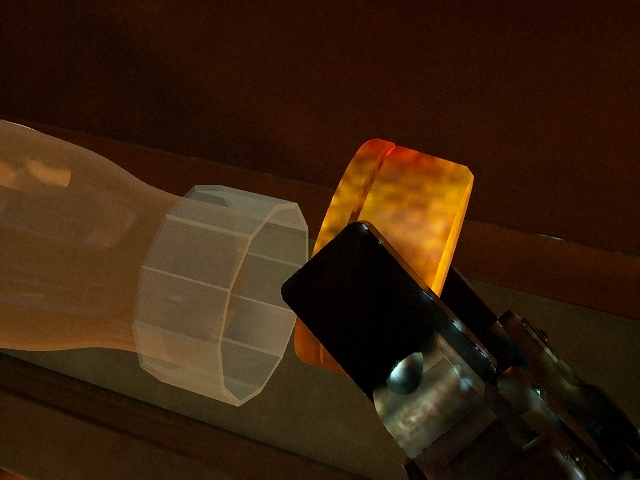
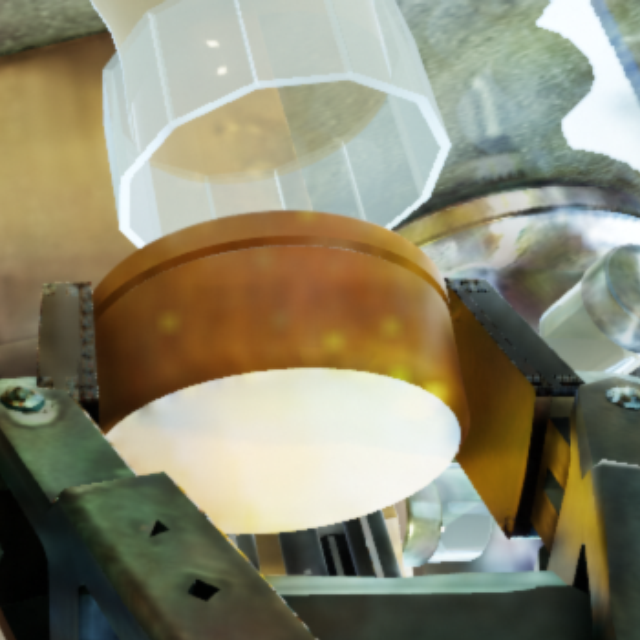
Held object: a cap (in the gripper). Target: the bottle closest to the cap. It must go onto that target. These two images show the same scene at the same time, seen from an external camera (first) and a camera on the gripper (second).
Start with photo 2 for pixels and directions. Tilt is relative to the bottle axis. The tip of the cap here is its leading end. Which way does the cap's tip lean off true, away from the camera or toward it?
Away

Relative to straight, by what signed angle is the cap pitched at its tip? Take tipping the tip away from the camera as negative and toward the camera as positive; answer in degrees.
-6°

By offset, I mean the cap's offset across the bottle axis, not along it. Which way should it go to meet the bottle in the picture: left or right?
Right

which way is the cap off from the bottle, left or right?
left

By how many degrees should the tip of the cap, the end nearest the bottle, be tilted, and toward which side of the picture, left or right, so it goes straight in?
5° to the left

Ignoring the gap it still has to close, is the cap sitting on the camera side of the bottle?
No

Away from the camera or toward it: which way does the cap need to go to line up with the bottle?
toward

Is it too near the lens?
No
